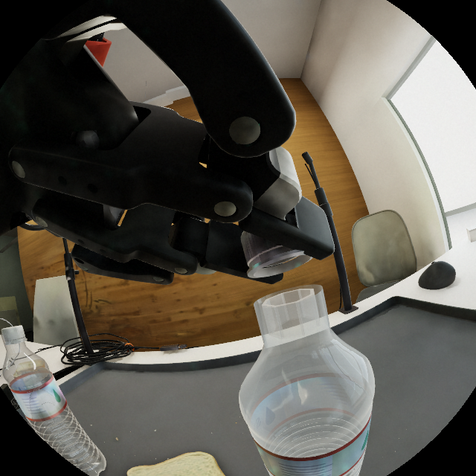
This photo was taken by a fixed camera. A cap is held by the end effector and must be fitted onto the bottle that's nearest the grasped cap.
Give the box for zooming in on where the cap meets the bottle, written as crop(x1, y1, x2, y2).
crop(220, 220, 340, 340)
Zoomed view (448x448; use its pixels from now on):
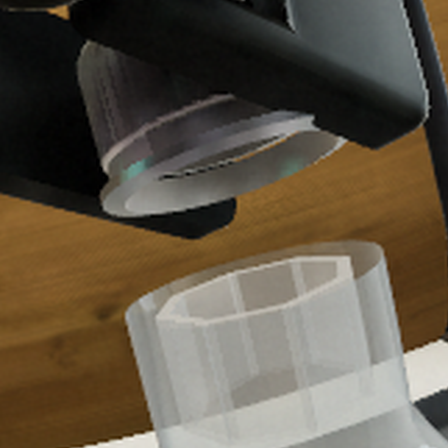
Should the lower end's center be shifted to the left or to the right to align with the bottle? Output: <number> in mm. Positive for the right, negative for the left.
0
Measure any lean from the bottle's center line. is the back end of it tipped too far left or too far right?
left
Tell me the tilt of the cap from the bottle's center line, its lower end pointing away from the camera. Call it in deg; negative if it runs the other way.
-16.2
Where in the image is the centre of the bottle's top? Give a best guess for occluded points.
[255, 287]
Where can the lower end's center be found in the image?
[233, 176]
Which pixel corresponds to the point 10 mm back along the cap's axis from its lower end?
[205, 88]
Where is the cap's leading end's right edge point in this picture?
[359, 132]
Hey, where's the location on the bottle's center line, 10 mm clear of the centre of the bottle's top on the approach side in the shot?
[233, 194]
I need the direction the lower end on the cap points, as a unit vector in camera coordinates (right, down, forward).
[0.23, 0.88, -0.40]
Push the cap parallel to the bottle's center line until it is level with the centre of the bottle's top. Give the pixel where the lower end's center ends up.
[260, 285]
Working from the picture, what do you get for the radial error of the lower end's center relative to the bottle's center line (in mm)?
1
